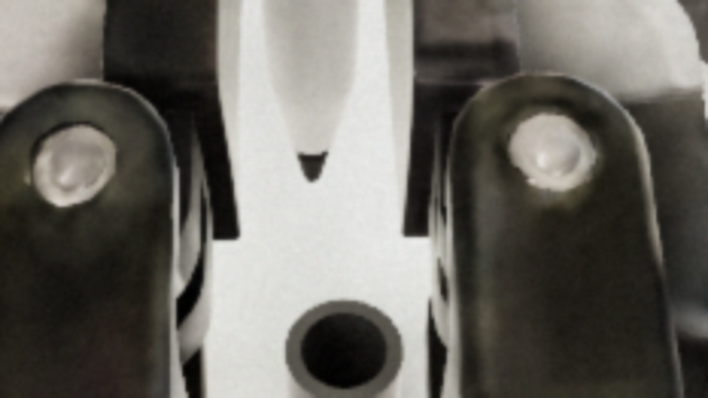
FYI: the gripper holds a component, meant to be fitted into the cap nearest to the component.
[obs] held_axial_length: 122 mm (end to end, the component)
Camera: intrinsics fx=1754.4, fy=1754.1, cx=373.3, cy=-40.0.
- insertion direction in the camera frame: [-0.03, 0.69, 0.72]
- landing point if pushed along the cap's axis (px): (311, 334)

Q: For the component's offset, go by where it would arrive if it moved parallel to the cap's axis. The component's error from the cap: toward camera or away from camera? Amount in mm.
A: Away from camera, 1.9 mm.

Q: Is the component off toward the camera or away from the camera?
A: away from the camera
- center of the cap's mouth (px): (344, 350)

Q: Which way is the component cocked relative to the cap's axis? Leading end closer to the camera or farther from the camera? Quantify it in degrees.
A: 1 degree farther
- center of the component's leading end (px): (312, 178)

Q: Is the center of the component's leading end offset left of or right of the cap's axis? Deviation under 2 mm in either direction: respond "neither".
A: left

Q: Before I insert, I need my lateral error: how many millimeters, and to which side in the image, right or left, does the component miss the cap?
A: 3.6 mm, left
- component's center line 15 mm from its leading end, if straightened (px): (312, 79)
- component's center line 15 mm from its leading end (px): (311, 82)
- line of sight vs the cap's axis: 31 degrees
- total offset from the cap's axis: 4.0 mm
